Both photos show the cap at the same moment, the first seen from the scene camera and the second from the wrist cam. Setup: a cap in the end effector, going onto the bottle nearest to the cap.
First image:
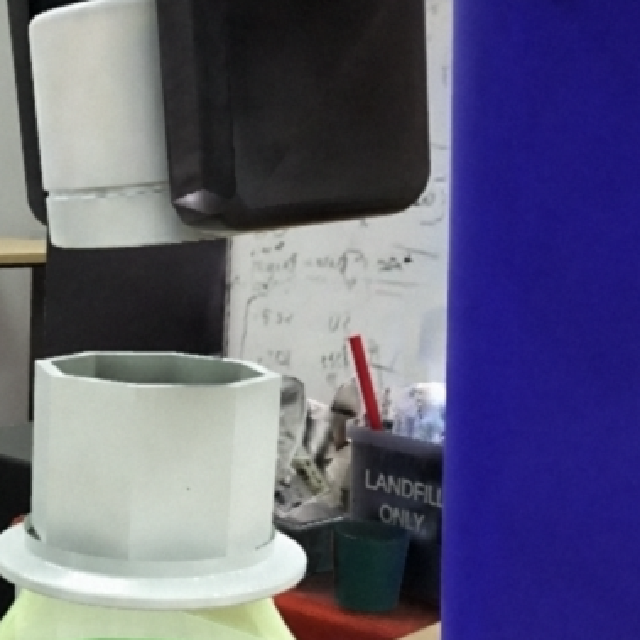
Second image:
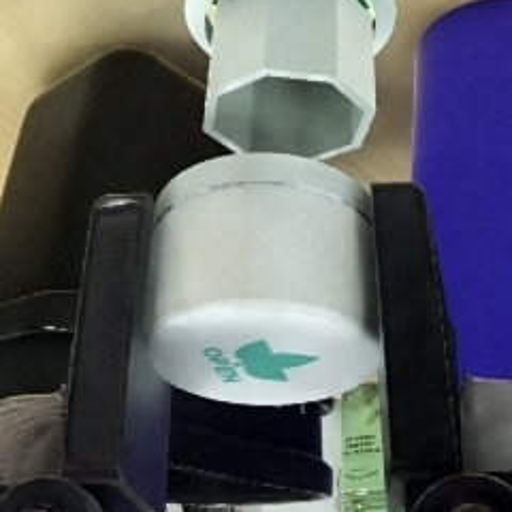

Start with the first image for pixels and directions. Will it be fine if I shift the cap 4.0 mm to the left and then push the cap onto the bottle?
No. Swing the cap's tail end 8° to the right and 2° away from the viewer, pivoting on its leading end. Then make that move, and guide it straight on.
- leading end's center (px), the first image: (204,227)
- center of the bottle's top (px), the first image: (156,368)
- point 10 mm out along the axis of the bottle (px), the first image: (161,266)
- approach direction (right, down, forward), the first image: [-0.03, 0.97, 0.23]
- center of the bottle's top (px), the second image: (286,121)
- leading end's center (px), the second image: (265,221)
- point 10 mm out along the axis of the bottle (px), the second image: (284,184)
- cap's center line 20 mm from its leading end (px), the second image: (262,357)
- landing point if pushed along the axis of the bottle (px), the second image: (269,133)
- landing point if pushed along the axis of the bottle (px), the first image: (196,371)
